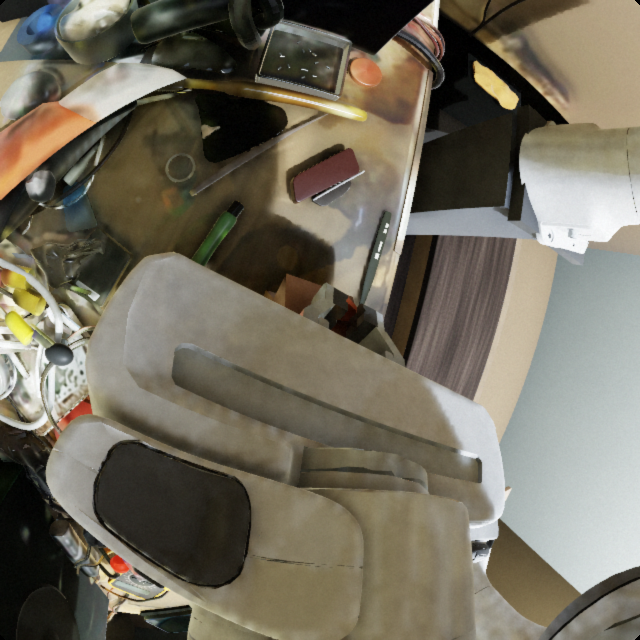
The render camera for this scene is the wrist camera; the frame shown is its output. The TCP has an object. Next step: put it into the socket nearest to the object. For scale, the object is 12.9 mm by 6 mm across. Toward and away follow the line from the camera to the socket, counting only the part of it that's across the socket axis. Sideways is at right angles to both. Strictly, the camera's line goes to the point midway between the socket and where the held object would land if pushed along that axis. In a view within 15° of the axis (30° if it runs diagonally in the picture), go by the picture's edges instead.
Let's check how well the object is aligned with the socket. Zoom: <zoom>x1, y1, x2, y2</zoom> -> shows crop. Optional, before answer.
<zoom>270, 260, 370, 360</zoom>
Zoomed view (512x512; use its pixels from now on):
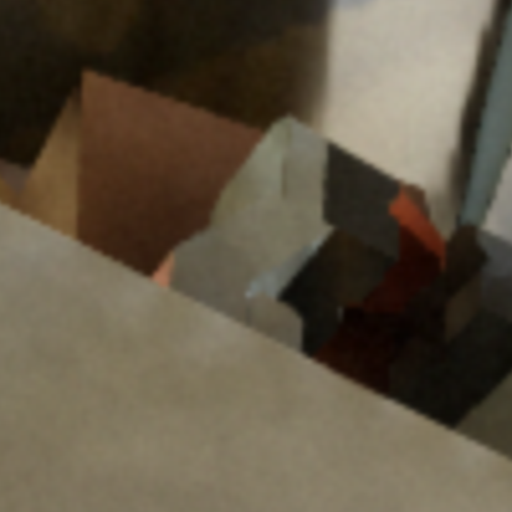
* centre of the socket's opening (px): (376, 337)
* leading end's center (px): (356, 285)
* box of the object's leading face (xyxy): [310, 253, 401, 318]
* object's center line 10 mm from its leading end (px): (399, 229)
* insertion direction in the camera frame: [-0.44, 0.65, 0.61]
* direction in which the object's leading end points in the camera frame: [-0.46, 0.63, 0.62]
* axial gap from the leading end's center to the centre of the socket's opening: 3.0 mm
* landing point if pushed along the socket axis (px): (344, 301)

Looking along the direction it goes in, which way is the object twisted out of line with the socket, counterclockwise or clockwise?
It's twisted 9° clockwise out of line.

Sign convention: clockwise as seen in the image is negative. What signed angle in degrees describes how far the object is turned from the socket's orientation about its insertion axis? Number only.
-9

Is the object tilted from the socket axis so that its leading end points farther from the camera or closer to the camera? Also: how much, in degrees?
0°

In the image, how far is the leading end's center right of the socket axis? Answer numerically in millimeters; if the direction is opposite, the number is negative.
-5.6

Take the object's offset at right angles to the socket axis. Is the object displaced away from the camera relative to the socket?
Yes

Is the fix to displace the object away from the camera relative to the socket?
No

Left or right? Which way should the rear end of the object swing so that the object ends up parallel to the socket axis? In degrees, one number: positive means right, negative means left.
-2

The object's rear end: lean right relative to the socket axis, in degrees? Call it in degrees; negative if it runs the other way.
2
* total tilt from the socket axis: 2°
